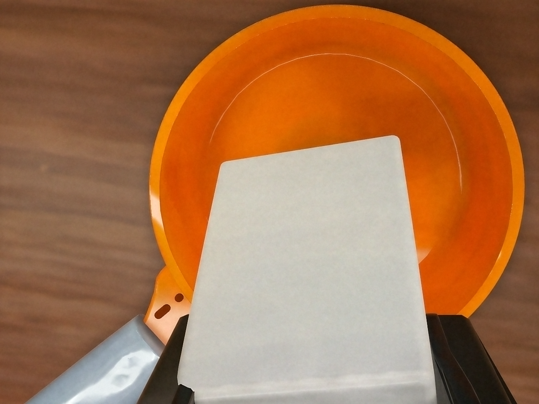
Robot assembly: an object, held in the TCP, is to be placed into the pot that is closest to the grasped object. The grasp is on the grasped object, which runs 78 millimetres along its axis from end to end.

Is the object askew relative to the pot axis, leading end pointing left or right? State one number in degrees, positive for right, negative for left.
-1
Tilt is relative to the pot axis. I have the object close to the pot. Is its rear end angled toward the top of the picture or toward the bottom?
Bottom
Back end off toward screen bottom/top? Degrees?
Toward screen bottom, 18°
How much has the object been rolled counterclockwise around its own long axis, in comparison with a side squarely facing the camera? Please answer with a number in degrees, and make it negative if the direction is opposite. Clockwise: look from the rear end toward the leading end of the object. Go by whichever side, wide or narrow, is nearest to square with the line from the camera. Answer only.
10
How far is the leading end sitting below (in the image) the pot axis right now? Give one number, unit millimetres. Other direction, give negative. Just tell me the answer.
0.7
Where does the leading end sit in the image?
[321, 221]
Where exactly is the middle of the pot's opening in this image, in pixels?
[330, 200]
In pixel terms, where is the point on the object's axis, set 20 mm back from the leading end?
[321, 281]
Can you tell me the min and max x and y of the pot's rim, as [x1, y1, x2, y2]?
[161, 18, 512, 360]
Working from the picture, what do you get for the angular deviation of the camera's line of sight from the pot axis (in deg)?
12
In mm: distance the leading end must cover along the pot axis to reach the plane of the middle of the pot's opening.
Can't tell exactly from nearly end-on: roughly 15 to 29 mm. A side view would settle it.
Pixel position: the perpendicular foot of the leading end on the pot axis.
[331, 218]
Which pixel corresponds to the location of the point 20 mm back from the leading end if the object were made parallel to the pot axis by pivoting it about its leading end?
[320, 249]
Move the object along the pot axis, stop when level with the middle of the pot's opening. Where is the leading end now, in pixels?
[322, 203]
